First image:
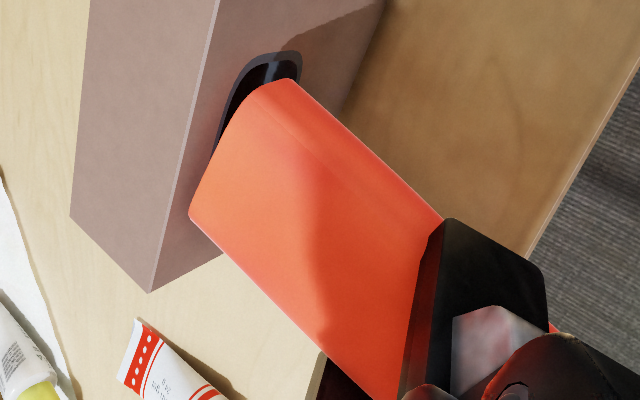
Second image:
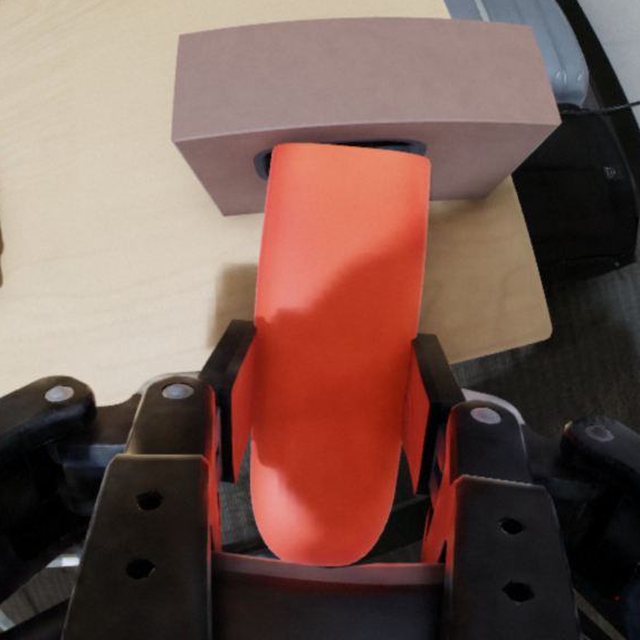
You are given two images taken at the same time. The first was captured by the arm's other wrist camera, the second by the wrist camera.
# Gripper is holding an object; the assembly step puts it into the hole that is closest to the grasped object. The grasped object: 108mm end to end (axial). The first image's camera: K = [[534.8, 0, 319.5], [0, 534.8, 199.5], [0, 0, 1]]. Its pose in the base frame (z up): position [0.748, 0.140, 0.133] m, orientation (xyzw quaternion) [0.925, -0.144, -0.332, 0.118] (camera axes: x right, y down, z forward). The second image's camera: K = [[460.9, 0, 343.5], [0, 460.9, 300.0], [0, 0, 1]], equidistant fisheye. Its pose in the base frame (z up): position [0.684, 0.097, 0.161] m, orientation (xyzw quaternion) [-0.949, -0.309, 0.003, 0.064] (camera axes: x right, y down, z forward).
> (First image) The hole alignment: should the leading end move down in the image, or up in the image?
up
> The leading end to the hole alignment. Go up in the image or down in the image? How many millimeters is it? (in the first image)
3.4 mm up
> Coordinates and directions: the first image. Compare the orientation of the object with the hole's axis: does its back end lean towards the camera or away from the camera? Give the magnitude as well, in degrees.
10 degrees away
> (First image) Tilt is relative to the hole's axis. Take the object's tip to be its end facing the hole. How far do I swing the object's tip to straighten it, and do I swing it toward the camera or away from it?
10°, away from the camera
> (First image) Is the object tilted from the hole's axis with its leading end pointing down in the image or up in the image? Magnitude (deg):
5 degrees up
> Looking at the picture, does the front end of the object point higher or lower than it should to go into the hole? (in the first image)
higher
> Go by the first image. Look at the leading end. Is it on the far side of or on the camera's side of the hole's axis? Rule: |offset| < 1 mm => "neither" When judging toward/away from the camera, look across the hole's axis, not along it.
camera's side
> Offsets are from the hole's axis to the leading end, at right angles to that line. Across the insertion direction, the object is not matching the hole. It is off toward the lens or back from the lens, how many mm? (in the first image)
Toward the lens, 8.2 mm.
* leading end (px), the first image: [237, 151]
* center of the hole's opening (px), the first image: [249, 142]
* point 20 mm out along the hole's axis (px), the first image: [310, 189]
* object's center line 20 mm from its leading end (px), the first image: [300, 211]
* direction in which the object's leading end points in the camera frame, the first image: [-0.72, -0.67, 0.17]
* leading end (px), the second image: [350, 159]
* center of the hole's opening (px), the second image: [340, 161]
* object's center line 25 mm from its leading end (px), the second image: [342, 252]
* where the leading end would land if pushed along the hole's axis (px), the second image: [349, 147]
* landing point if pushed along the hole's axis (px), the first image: [226, 142]
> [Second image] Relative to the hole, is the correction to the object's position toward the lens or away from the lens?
Away from the lens
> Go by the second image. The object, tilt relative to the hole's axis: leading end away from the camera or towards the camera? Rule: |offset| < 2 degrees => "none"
towards
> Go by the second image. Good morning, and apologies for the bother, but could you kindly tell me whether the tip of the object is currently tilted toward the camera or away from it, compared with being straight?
Toward
